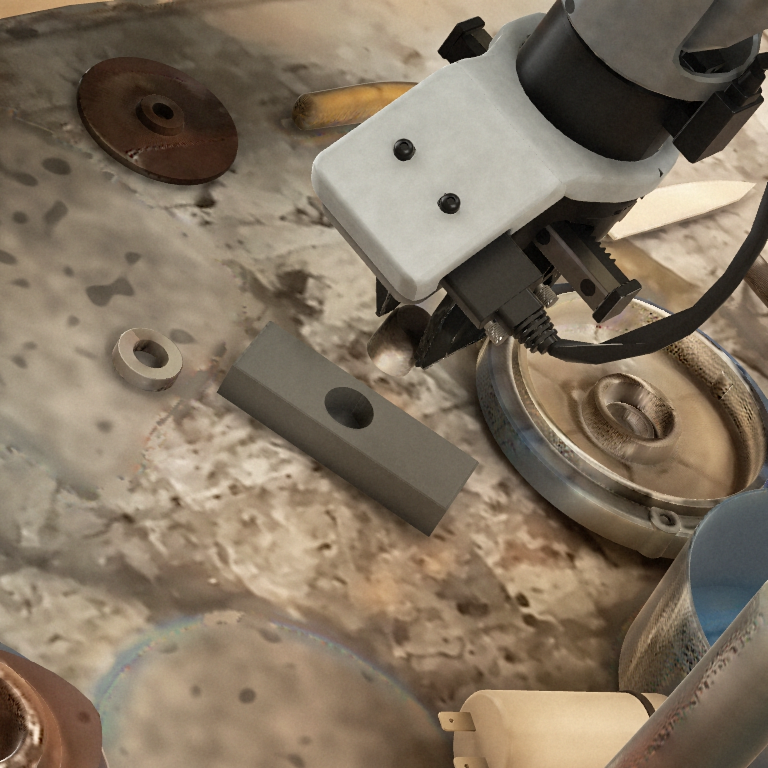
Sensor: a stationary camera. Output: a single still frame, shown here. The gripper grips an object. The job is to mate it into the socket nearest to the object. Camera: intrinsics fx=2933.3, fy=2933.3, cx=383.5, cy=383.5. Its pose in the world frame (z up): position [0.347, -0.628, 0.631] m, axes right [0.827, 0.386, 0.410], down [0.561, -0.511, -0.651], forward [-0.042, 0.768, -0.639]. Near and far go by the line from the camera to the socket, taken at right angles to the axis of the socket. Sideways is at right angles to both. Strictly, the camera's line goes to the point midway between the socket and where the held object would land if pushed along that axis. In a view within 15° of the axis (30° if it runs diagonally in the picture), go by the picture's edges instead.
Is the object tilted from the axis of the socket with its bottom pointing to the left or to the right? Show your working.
Bottom at [389, 355]
10 mm back along its center line: [405, 335]
If it were straight, that would be at [402, 334]
The difference has a component of 3.4 px to the right
At about 3.21 px/mm, that's 3.4 / 3.21 = 1.1 mm
Its back end leans asin(1.1 / 10) = 6° that way, so its bottom points to the left
Answer: left

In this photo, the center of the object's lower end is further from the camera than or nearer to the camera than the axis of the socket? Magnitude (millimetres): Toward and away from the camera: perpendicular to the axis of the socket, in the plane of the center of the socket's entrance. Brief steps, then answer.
Bottom at [389, 355], socket at [349, 407]
Gap along the axis ≈ 34.9 mm
Pushed straight in, it lands at [345, 426]
Its miss has a component of 18.7 px nearer to the camera
Scale that way ≈ 2.02 px/mm
Offset = 18.7 / 2.02 = 9.3 mm
Answer: nearer, 9.3 mm

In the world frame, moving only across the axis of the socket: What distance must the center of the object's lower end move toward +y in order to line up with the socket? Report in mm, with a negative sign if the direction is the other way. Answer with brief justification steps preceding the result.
Move to the right ≈ -2.1 mm, along [1.00, 0.06, 0.00]
Move further from the camera ≈ 9.3 mm, along [-0.06, 1.00, 0.00]
y: -2.1 × 0.06 + 9.3 × 1.0 = 9.2 mm
Answer: 9.2

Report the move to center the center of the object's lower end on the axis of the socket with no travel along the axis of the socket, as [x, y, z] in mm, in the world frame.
[-2.7, 9.1, 0.0]

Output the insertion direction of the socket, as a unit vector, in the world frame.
[0.00, 0.00, -1.00]

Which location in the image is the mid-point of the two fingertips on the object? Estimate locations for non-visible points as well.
[401, 338]

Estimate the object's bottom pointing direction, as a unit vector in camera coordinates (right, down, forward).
[-0.50, 0.60, 0.62]

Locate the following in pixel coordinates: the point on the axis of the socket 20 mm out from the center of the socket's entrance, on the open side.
[374, 367]

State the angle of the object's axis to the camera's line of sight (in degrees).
52°

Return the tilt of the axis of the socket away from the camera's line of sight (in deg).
50°

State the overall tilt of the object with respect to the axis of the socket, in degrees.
6°
